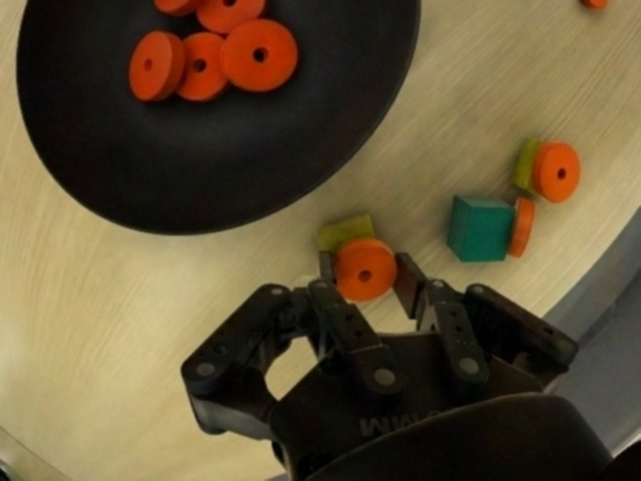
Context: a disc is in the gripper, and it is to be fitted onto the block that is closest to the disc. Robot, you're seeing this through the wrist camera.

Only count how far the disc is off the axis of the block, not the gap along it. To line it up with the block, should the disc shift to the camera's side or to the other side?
the camera's side
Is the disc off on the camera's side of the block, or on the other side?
the other side
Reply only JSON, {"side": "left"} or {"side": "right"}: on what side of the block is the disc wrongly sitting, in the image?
{"side": "right"}
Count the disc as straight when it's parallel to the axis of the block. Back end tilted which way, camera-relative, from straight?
Away from the camera.
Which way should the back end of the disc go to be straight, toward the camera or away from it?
Toward the camera, by 5°.
